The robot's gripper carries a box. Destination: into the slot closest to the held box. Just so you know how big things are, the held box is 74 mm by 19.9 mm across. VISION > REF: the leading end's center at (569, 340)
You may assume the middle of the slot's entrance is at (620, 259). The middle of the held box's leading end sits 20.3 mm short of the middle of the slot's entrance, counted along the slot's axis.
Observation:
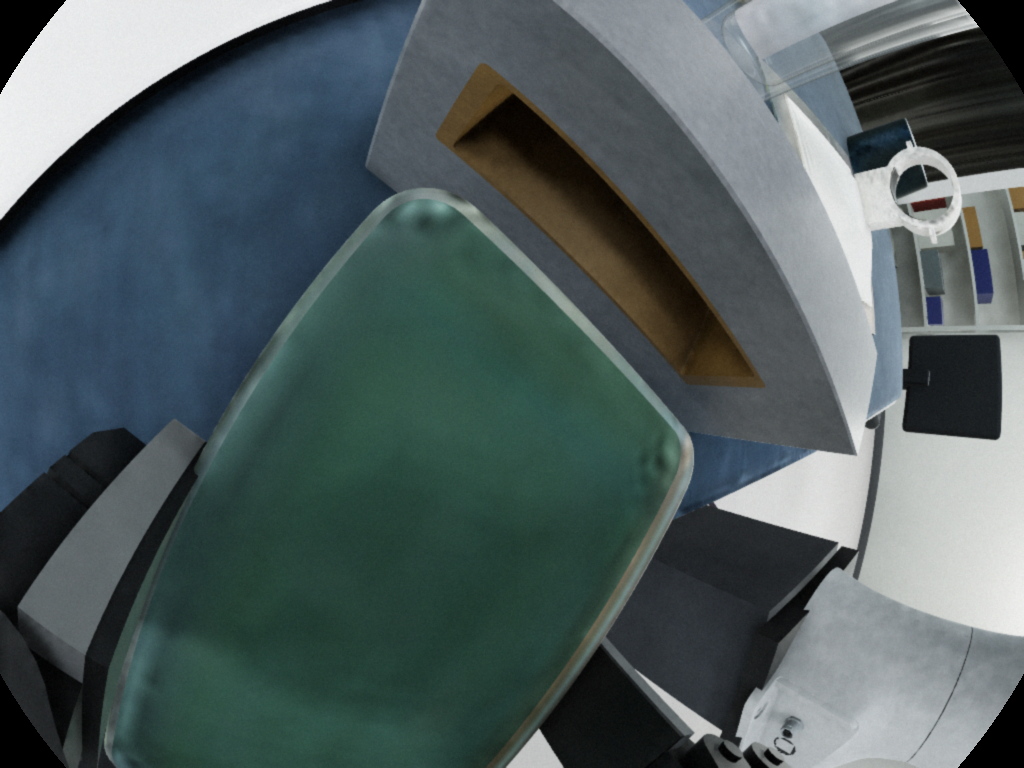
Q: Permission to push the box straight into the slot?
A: Not yet. Twist the box 5° counterclockwise, as seen from its back end. Then guide it straight in.
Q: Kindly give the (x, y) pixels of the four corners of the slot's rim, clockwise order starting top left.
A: (499, 81), (755, 377), (682, 375), (451, 146)
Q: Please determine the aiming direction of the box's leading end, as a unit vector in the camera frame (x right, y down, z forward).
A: [0.51, -0.82, 0.24]
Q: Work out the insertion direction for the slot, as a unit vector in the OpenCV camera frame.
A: [0.53, -0.82, 0.23]
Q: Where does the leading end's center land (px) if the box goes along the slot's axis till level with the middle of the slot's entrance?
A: (619, 258)
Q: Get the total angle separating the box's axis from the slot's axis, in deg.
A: 1
